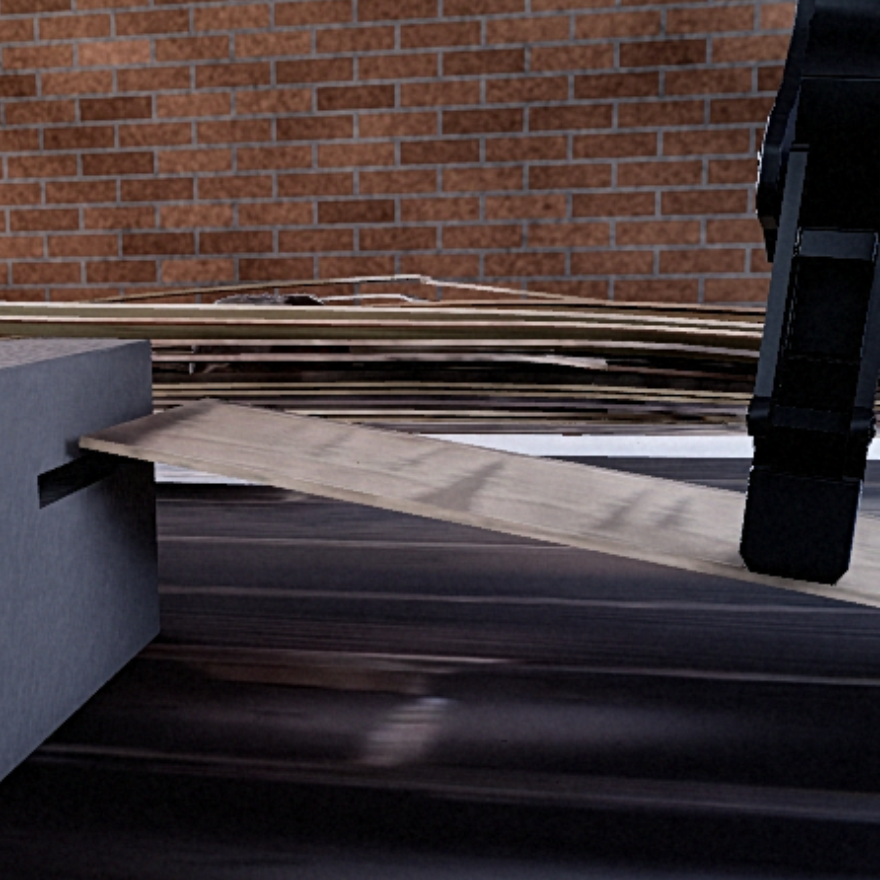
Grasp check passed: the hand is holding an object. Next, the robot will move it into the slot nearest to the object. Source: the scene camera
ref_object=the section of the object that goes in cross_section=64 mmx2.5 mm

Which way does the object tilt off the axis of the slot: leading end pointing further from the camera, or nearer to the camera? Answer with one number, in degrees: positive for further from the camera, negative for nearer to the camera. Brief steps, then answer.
If it were straight, the object would be seen about 73° from end-on
It's seen about 63° from end-on
Its rear end leans 73 - 63 = 10° nearer to the camera, so its leading end points further from the camera
Answer: 10
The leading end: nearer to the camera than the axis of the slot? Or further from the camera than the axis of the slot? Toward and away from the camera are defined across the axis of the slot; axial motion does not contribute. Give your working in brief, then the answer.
Leading end at (148, 419), slot at (91, 468)
Gap along the axis ≈ 10.9 mm
Pushed straight in, it lands at (105, 419)
Its miss has a component of 13.4 px further from the camera
Scale that way ≈ 1.36 px/mm
Offset = 13.4 / 1.36 = 9.9 mm
Answer: Further
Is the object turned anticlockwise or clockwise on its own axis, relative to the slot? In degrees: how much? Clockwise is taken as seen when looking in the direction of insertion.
3 degrees anticlockwise
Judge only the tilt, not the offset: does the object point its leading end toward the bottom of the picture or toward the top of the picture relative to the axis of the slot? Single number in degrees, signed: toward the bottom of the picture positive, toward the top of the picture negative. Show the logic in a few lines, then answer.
Leading end at (148, 419)
50 mm back along its center line: (343, 455)
If it were straight, that would be at (355, 421)
The difference has a component of 34.9 px toward the bottom of the picture
At about 4.36 px/mm, that's 34.9 / 4.36 = 8.0 mm
Its rear end leans asin(8.0 / 50) = 9° that way, so its leading end points toward the top of the picture
Answer: -9
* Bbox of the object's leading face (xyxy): [79, 397, 207, 446]
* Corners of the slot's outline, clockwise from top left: (37, 475), (134, 435), (135, 462), (39, 509)
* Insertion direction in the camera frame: [-0.98, -0.02, 0.22]
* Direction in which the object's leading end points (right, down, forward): [-0.91, -0.18, 0.38]
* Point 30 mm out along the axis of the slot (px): (215, 470)
